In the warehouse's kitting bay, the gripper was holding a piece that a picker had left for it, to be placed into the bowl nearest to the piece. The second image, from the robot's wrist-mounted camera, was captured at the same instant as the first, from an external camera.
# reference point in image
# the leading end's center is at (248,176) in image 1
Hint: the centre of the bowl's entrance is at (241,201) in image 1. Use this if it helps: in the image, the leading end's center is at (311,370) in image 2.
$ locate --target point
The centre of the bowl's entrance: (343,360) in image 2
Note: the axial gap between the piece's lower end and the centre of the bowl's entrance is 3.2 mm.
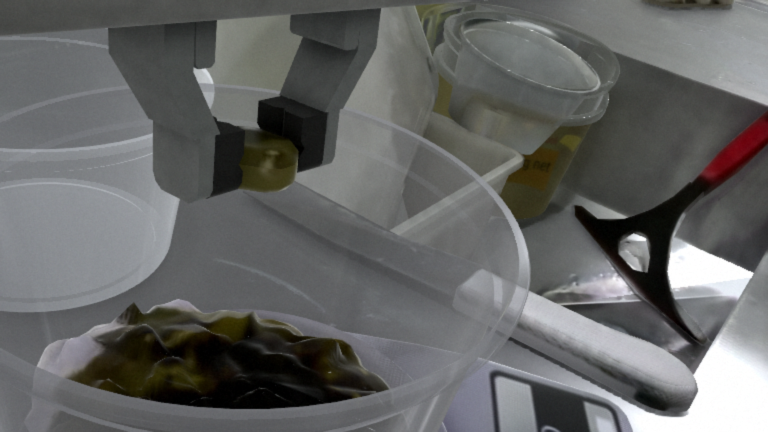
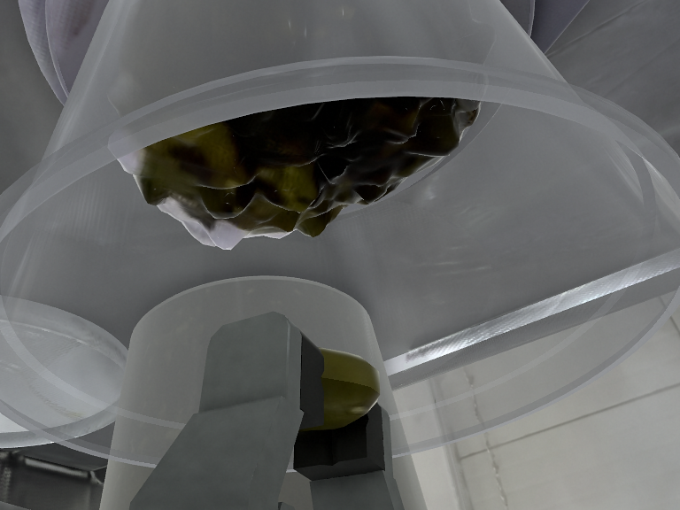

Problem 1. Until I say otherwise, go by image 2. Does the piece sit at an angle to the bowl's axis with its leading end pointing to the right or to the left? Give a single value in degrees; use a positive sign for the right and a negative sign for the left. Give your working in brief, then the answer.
Leading end at (311,370)
10 mm back along its center line: (310,414)
If it were straight, that would be at (316,414)
The difference has a component of 6.5 px to the left
At about 4.82 px/mm, that's 6.5 / 4.82 = 1.3 mm
Its rear end leans asin(1.3 / 10) = 7° that way, so its leading end points to the right
Answer: 7

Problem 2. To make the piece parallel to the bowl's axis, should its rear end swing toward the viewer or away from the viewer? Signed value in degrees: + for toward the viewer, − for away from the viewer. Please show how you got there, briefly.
Leading end at (311,370)
10 mm back along its center line: (310,414)
If it were straight, that would be at (316,414)
The difference has a component of 0.1 px toward the viewer
At about 1.83 px/mm, that's 0.1 / 1.83 = 0.1 mm
Its rear end leans asin(0.1 / 10) = 1° that way, so its leading end points away from the viewer
Answer: -1

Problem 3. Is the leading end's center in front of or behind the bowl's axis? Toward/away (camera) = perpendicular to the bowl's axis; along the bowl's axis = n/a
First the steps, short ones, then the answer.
Image 2: leading end at (311,370), bowl at (343,360)
Image 1: leading end at (248,176), bowl at (241,201)
Let g be the gap along the axis, d the offset away from image 2's camera, and s the offset to the right in image 2
s ≈ -7.3 mm
In image 2 it looks 1.0 mm out along the axis: 0.9 g + 0.44 d + 0.01 s = 1.0
In image 1 it looks 1.4 mm across the axis (right is positive): -0.94 d + 0.34 s = 1.4
Solving: g = 3.2 mm, d = -4.1 mm
Answer: In front

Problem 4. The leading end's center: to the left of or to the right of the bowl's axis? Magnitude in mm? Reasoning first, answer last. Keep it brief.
Leading end at (311,370), bowl at (343,360)
Gap along the axis ≈ 3.2 mm
Pushed straight in, it lands at (310,357)
Its miss has a component of 32.6 px to the left
Scale that way ≈ 4.48 px/mm
Offset = 32.6 / 4.48 = 7.3 mm
Answer: 7.3 mm left
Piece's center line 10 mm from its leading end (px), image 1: (250,141)
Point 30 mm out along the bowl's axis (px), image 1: (251,96)
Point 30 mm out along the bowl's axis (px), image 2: (364,497)
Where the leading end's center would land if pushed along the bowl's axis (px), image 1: (247,186)
